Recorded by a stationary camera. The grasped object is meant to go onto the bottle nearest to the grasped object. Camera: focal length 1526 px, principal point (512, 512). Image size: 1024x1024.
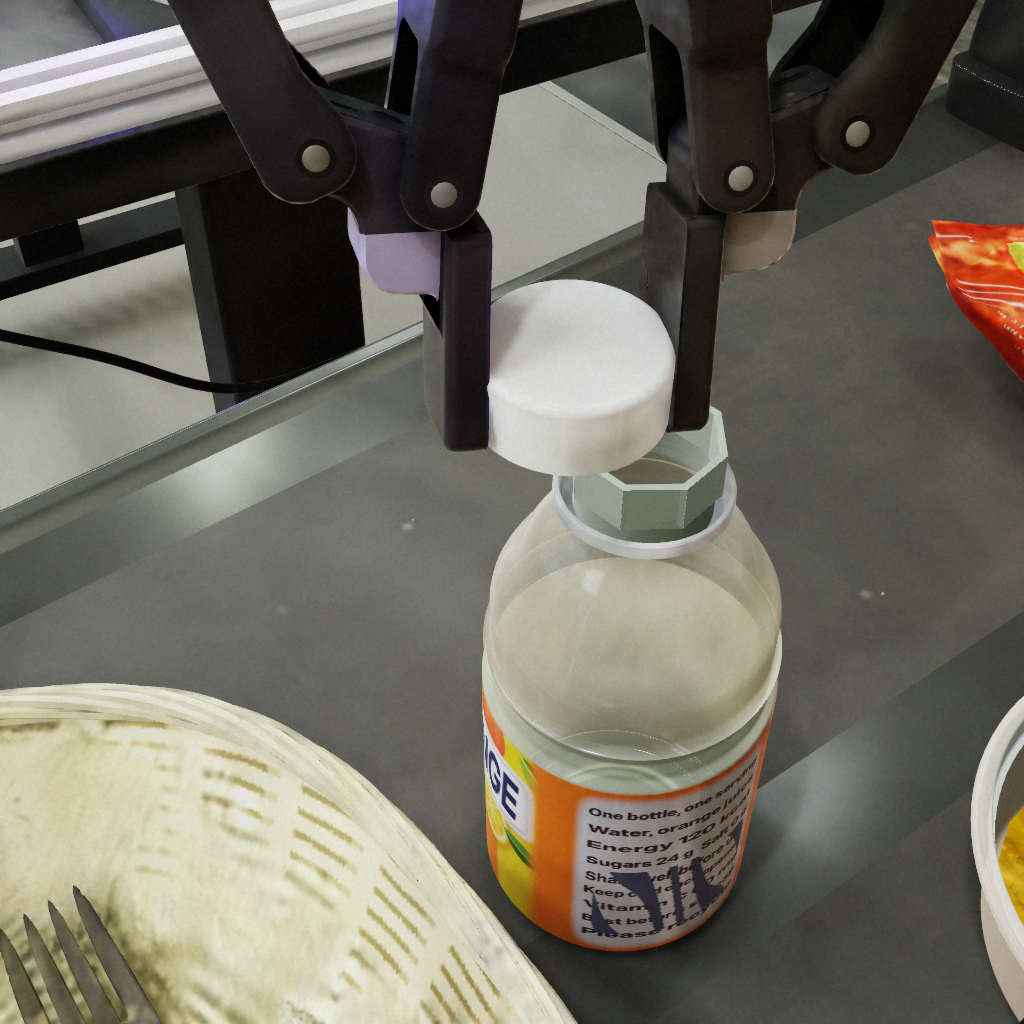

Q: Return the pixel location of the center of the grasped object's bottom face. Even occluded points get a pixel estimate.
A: (568, 404)

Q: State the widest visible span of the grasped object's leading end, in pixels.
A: 202 px

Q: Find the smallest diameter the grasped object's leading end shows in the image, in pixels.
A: 139 px

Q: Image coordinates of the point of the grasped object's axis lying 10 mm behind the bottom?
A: (571, 360)

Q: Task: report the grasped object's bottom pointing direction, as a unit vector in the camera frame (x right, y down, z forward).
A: [-0.02, 0.68, 0.74]

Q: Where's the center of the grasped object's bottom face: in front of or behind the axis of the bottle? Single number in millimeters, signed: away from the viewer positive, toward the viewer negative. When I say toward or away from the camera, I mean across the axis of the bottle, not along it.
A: -7.2

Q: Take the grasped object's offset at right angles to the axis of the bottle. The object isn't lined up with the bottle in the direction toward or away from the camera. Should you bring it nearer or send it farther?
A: Farther
